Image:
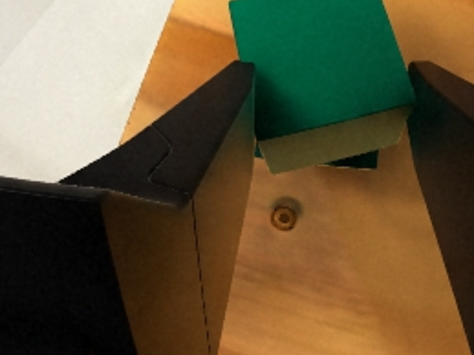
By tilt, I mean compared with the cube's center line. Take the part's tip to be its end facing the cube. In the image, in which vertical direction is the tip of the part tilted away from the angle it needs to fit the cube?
Down
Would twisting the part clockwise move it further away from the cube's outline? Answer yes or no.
No
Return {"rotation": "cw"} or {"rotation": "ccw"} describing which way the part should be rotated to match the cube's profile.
{"rotation": "cw"}
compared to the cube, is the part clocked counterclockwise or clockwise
counterclockwise
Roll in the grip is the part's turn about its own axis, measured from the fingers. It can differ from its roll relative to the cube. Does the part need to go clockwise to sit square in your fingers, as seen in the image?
Yes
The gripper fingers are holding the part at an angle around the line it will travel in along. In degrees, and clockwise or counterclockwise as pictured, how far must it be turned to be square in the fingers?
13 degrees, clockwise
